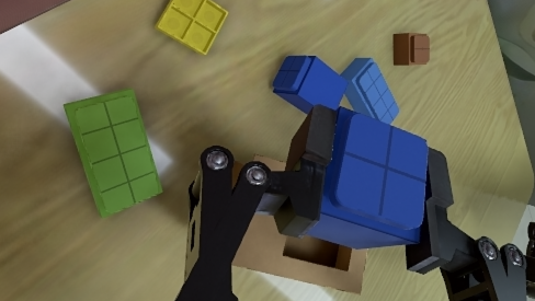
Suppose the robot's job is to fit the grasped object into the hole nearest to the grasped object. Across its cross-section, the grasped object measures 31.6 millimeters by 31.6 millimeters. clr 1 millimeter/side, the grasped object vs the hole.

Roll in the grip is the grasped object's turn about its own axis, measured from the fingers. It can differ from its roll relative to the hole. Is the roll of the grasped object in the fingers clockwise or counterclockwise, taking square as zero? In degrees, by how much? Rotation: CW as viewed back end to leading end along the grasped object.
0°
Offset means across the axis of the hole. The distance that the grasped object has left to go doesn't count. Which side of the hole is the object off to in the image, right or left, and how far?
Left, 10.4 mm
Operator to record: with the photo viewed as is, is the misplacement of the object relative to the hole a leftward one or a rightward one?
Leftward
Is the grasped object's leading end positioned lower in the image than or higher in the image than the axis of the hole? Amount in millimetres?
higher, 10.2 mm
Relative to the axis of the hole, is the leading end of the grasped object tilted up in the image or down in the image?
down
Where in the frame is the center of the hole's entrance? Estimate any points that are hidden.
(323, 227)
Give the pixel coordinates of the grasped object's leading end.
(328, 193)
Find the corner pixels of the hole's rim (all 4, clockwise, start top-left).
(300, 185), (360, 202), (348, 271), (282, 255)
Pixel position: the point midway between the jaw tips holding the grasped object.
(368, 151)
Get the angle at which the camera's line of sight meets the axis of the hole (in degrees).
13°
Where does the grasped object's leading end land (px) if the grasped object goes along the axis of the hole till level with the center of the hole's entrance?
(303, 205)
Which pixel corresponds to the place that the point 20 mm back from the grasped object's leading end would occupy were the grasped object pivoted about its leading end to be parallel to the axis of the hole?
(342, 187)
